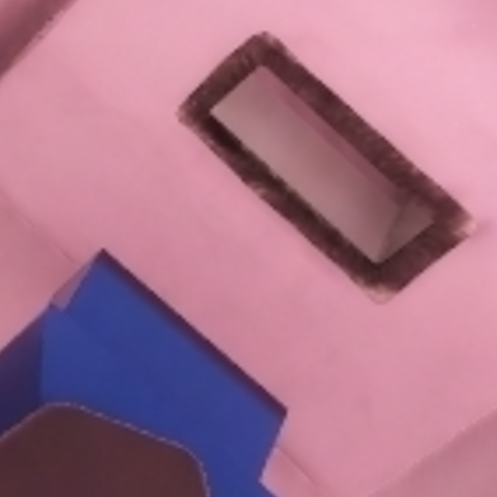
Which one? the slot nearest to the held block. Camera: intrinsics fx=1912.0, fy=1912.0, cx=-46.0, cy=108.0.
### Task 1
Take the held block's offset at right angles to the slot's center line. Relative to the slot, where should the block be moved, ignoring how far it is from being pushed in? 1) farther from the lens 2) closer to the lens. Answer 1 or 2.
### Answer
2
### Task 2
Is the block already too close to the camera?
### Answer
No
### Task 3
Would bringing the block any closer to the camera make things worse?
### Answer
No
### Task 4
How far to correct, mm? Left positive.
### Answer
-3.5 mm
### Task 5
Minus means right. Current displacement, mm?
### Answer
3.5 mm
